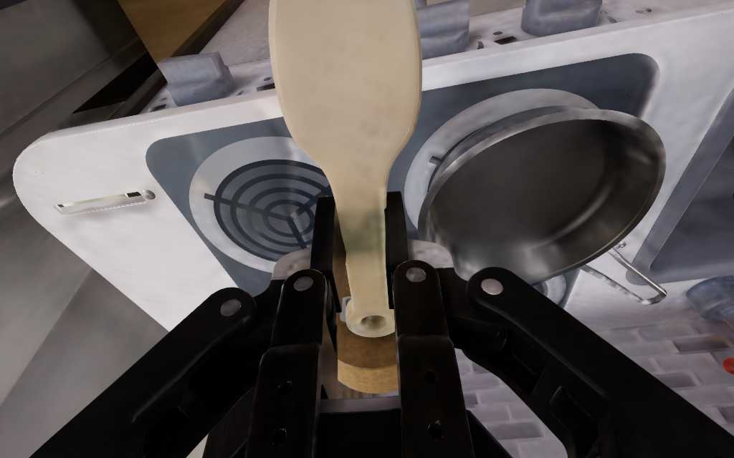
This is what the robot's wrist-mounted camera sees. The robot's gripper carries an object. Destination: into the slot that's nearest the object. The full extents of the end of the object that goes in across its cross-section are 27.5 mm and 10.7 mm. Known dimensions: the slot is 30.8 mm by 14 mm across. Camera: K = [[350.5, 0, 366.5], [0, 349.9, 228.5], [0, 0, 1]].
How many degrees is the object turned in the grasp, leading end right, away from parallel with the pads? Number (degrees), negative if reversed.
-0.2
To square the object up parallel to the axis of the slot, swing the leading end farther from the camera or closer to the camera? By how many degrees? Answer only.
Farther, 3.4°
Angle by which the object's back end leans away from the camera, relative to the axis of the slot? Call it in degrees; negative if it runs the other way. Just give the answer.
3.4
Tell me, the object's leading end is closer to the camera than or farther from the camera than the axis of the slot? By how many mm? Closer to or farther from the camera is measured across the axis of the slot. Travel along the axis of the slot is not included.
Closer, 14 mm
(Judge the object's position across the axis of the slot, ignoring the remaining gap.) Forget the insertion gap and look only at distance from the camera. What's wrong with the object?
Too close to the camera.
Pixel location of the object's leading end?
(375, 329)
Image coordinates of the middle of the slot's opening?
(372, 307)
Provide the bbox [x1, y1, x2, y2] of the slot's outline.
[344, 295, 401, 319]
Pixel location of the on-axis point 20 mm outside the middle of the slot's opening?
(370, 286)
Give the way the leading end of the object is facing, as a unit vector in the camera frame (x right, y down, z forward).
[0.07, 0.74, 0.67]
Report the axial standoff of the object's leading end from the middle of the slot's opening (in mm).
1 mm
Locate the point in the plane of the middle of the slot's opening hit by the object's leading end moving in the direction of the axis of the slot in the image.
(375, 330)
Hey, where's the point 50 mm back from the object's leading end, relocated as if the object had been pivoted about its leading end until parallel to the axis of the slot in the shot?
(368, 271)
